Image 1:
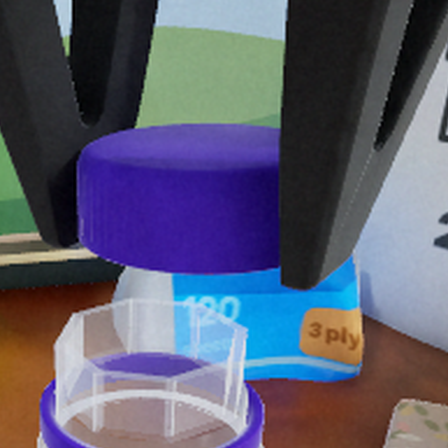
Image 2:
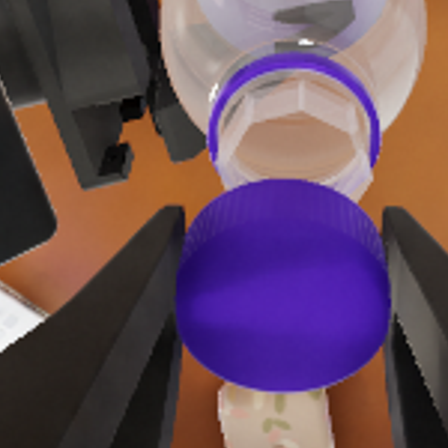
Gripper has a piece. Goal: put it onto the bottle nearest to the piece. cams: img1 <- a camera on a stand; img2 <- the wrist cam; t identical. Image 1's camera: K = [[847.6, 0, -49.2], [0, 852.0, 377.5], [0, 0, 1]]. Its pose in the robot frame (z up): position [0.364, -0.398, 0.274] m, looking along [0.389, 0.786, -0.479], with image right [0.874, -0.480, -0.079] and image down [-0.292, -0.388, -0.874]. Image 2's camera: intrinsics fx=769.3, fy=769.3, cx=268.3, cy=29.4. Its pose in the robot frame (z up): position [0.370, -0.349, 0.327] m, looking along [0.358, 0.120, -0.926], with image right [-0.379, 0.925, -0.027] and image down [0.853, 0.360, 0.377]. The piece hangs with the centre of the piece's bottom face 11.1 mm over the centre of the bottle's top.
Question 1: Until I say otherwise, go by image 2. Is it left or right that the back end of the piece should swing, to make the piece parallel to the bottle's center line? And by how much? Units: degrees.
Left, 0.5°

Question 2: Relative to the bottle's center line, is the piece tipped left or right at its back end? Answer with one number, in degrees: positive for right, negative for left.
0.5

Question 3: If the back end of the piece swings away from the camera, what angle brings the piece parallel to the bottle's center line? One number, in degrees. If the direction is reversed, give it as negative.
-2.6

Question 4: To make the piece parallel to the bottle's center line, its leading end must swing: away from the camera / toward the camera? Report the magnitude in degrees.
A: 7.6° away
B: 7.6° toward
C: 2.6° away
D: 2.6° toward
C

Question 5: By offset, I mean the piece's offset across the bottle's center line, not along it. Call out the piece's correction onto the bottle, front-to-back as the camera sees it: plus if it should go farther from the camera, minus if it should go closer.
-8.0 mm

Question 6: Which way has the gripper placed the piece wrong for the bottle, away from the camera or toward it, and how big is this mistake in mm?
Away from the camera, 8.0 mm.

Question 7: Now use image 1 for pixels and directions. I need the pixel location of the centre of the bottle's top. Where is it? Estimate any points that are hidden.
[150, 335]

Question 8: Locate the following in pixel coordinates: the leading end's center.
[195, 235]

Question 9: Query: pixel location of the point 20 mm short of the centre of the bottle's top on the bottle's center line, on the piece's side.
[156, 181]

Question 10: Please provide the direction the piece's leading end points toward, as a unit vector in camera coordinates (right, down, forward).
[0.06, 0.89, 0.44]

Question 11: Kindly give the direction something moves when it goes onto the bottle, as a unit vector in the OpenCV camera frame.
[0.08, 0.87, 0.48]

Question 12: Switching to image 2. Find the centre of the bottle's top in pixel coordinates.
[294, 172]

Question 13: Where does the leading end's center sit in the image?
[282, 260]

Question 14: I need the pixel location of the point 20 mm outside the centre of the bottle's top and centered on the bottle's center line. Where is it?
[295, 255]

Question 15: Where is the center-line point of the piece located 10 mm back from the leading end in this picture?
[282, 311]

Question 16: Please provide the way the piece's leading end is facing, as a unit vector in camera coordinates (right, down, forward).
[0.02, -0.42, 0.91]

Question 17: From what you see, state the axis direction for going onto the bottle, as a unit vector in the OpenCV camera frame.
[0.03, -0.38, 0.93]

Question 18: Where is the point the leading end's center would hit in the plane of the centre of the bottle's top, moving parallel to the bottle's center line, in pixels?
[283, 215]

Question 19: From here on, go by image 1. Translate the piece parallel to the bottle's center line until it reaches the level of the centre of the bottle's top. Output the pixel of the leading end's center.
[190, 315]
